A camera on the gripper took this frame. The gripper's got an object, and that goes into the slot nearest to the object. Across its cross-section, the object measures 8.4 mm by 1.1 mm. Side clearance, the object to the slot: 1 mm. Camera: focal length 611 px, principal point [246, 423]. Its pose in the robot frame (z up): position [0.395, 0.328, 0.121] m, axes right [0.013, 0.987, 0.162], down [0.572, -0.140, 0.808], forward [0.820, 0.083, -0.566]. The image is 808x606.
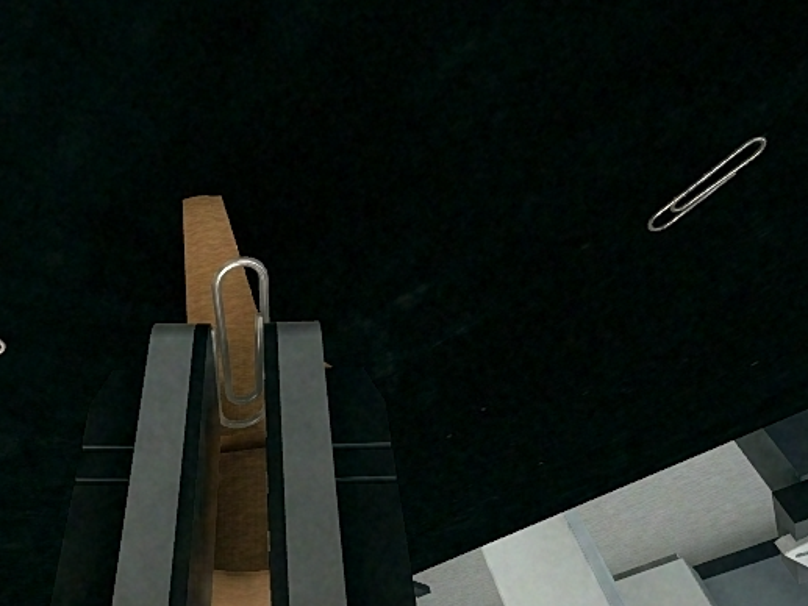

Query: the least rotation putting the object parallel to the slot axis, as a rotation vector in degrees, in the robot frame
[0, 5, 0]

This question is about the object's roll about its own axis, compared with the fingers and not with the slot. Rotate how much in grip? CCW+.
-16.0°

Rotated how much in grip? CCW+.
+16.0°

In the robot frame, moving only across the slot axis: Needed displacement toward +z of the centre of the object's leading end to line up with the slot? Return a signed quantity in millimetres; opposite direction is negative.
-2.8

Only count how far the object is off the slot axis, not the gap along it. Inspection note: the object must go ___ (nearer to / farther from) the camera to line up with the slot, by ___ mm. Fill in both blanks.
Farther from, 2.8 mm

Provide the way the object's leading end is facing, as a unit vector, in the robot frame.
[1.00, 0.01, 0.09]

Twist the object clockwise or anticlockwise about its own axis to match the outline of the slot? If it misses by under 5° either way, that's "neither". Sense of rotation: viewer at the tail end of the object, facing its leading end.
clockwise

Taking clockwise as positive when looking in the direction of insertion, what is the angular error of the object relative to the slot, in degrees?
-6.9°

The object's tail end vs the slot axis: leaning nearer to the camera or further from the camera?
further

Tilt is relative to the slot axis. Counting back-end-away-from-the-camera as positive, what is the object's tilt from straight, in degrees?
5.3 degrees

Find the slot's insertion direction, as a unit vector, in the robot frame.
[1.00, 0.00, 0.00]

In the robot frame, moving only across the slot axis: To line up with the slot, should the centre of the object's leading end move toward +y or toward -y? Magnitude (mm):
0.3 mm +y
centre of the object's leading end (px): [244, 426]
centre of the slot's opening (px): [244, 441]
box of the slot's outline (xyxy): [211, 430, 276, 453]
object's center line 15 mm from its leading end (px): [240, 351]
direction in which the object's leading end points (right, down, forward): [0.03, 0.64, 0.76]
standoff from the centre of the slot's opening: 8.5 mm
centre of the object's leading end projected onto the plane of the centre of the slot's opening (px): [245, 456]
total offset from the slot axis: 2.8 mm
